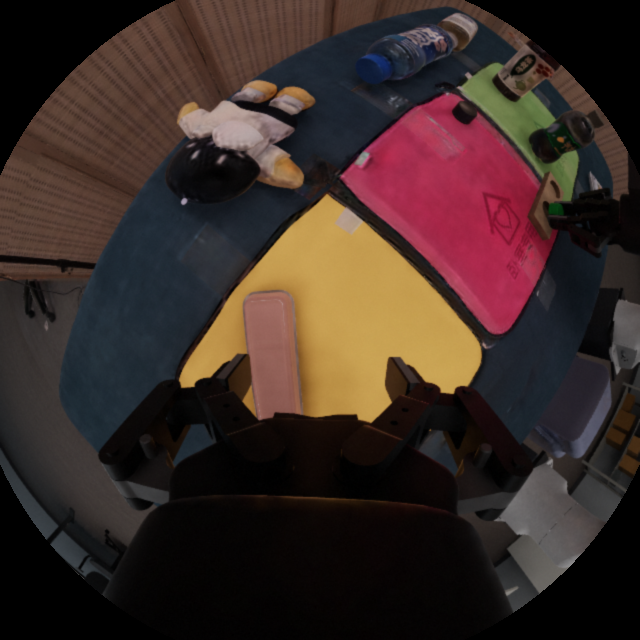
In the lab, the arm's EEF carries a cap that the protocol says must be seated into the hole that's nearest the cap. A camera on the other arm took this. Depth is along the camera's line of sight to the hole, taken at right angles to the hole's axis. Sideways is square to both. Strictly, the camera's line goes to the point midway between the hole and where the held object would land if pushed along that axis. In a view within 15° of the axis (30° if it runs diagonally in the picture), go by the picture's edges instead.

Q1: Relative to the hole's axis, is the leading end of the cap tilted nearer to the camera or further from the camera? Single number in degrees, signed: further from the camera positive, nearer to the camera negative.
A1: -5
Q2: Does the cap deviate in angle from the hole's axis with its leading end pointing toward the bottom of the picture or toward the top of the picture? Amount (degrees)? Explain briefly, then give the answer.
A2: Leading end at (551, 212)
10 mm back along its center line: (557, 212)
If it were straight, that would be at (556, 211)
The difference has a component of 2.0 px toward the bottom of the picture
At about 0.67 px/mm, that's 2.0 / 0.67 = 3.0 mm
Its rear end leans asin(3.0 / 10) = 17° that way, so its leading end points toward the top of the picture
Answer: up, 17°
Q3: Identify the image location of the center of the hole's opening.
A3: (548, 210)
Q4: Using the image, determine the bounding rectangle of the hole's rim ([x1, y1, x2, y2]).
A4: [542, 200, 553, 221]
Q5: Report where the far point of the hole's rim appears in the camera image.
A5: (552, 209)
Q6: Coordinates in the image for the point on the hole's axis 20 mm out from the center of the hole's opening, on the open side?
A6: (557, 208)
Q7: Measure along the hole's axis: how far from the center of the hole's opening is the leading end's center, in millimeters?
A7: 5.4 mm
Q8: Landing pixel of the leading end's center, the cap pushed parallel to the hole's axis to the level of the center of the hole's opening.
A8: (549, 212)
